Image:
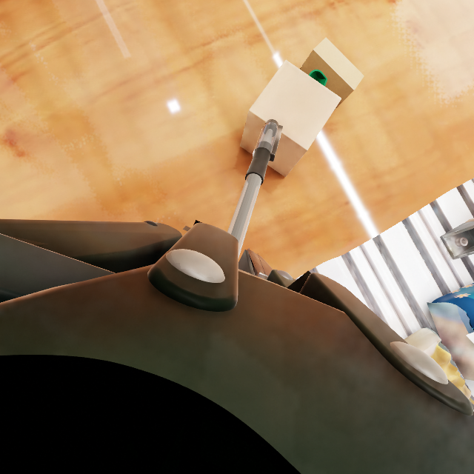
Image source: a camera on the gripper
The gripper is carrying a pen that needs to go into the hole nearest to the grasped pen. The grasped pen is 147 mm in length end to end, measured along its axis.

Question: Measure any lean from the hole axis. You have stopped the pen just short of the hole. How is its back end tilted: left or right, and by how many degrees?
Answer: Right, 17°

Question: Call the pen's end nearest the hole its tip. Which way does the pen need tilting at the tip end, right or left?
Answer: Right

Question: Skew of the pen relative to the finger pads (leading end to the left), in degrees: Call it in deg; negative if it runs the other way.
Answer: 0

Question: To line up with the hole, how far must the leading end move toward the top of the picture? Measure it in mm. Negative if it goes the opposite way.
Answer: -7.3

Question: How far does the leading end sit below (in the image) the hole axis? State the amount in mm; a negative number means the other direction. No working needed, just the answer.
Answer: -7.3
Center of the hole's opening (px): [317, 79]
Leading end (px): [273, 126]
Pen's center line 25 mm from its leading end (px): [267, 143]
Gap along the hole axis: 104.6 mm
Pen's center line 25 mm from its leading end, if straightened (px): [257, 143]
